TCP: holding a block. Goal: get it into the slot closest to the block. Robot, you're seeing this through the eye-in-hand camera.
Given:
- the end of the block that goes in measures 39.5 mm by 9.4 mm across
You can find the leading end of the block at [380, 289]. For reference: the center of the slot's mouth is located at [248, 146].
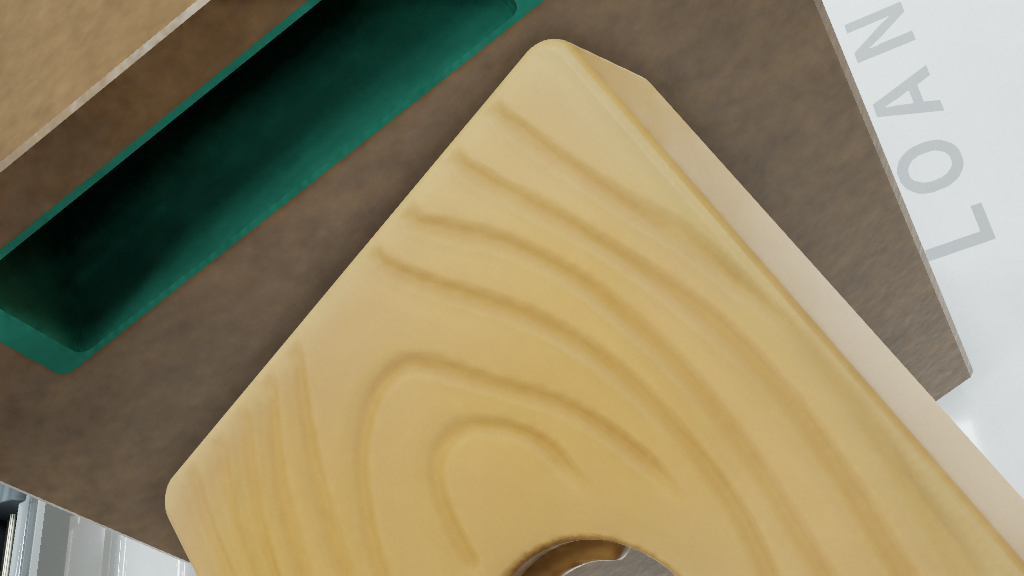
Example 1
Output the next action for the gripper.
Swing the block's back end 7° left and 13° toward the camera, pivoting on its leading end. Roll it 18° clockwise, as seen from its back end. Shift the block 4 mm left and 1 mm toward the camera. Then slide it straight in.
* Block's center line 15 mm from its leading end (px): [511, 485]
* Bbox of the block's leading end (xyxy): [151, 19, 633, 494]
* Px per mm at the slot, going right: 14.8
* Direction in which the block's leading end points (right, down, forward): [-0.53, -0.72, 0.44]
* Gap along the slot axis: 16 mm
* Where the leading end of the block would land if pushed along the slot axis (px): [306, 138]
